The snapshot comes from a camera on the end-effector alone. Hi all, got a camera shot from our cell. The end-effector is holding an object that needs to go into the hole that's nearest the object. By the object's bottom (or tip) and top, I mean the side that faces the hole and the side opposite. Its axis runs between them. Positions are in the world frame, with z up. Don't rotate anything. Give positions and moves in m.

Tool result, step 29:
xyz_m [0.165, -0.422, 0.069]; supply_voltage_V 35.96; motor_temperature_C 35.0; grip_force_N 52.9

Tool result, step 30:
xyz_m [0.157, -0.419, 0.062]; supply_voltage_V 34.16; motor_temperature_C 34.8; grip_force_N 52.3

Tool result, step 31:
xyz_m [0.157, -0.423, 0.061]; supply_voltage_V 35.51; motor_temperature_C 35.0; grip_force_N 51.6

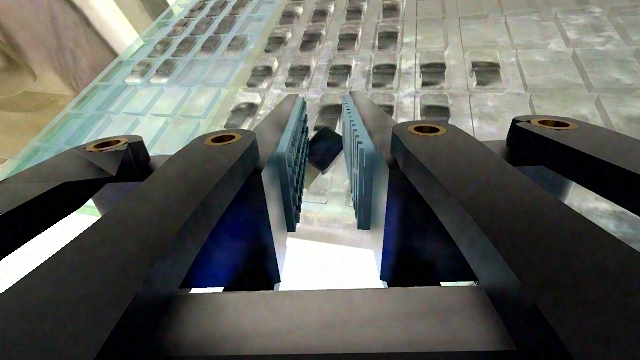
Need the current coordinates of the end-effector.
[0.157, -0.423, 0.061]
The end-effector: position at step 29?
[0.165, -0.422, 0.069]
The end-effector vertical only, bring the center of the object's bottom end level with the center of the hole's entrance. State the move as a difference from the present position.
[0.000, 0.000, -0.006]
